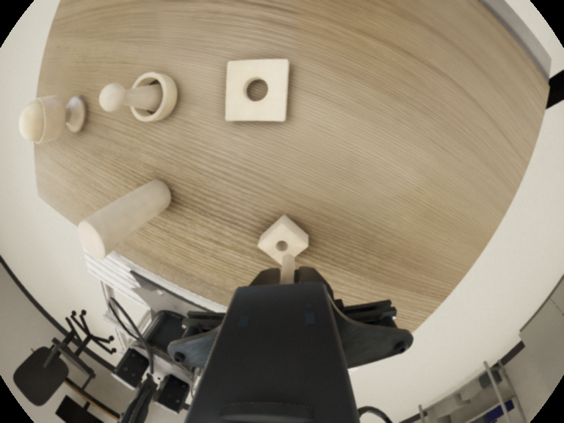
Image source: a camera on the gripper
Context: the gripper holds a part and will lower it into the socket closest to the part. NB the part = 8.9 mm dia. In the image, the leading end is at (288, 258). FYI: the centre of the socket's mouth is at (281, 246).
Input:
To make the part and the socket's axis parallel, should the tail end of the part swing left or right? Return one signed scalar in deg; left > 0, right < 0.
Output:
+5

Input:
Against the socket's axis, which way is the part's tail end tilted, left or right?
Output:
Right

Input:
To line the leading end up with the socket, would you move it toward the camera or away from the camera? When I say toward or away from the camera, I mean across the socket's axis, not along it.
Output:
Away

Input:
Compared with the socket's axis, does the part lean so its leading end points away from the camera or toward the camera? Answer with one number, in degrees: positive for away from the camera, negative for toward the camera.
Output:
+1

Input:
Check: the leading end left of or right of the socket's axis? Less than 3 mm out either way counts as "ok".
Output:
Right

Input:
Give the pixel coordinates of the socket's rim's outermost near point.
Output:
(282, 241)

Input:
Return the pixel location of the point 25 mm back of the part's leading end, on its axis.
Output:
(288, 281)

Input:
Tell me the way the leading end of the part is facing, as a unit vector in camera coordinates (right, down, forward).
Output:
[0.01, -0.40, 0.92]

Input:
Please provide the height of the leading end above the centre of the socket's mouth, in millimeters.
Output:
19.2 mm

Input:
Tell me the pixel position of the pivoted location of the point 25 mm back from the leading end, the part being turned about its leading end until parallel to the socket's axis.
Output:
(285, 281)

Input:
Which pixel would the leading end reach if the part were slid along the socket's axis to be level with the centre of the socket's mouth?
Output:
(290, 244)

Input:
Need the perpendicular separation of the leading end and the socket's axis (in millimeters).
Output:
6.9 mm
